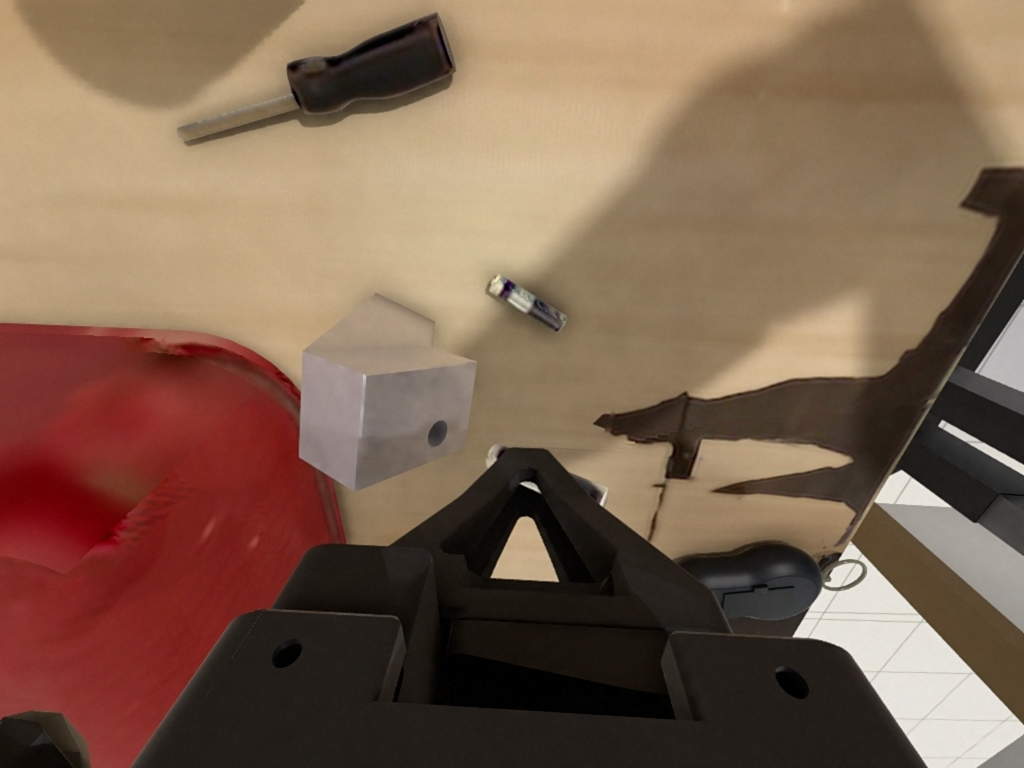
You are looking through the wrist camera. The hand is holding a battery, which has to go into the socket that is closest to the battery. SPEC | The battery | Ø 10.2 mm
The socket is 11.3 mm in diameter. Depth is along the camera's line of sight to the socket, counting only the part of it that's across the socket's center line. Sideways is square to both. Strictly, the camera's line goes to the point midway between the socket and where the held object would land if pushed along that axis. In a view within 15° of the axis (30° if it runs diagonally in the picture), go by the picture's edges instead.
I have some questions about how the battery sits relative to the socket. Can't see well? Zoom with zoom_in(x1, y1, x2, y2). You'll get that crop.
zoom_in(430, 390, 530, 490)
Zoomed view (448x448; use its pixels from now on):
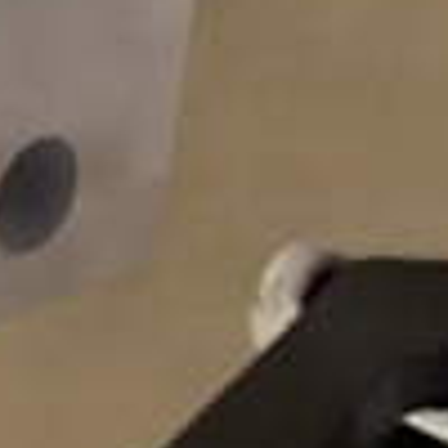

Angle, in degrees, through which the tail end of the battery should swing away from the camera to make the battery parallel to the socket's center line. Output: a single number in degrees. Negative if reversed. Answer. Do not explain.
-0.2
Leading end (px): [275, 290]
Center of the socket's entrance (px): [35, 195]
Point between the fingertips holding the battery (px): [435, 335]
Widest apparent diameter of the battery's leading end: 126 px
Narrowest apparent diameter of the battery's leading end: 59 px
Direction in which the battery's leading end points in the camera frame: [-0.83, -0.26, 0.49]
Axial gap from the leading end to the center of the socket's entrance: 27 mm
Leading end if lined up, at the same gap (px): [272, 299]
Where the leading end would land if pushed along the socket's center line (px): [37, 187]
